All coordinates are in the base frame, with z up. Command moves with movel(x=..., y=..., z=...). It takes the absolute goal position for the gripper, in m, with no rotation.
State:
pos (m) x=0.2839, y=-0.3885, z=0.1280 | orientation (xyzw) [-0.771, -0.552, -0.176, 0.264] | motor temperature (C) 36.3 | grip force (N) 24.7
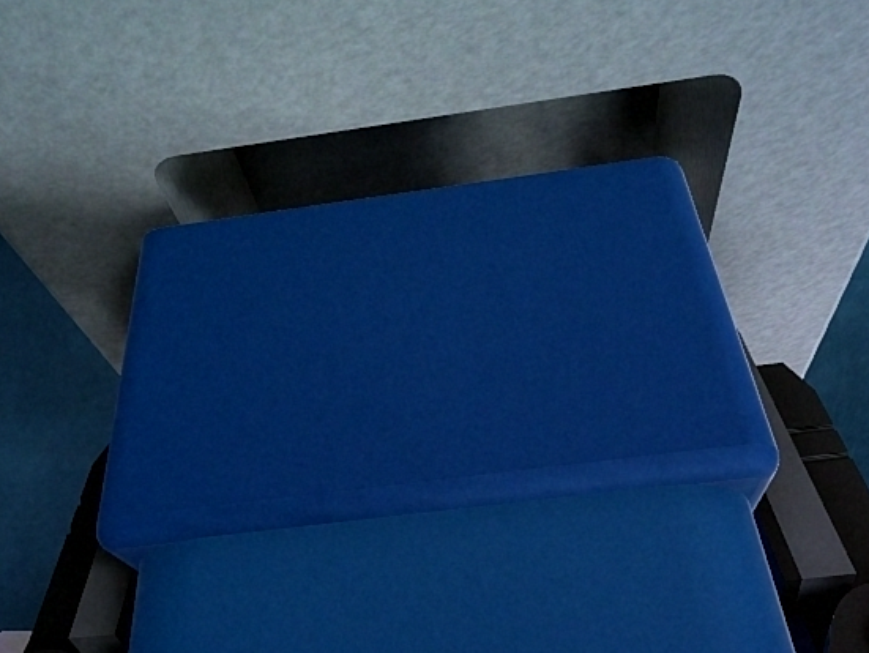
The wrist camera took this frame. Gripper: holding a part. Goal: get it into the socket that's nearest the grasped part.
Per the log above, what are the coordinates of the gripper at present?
x=0.2839, y=-0.3885, z=0.1280
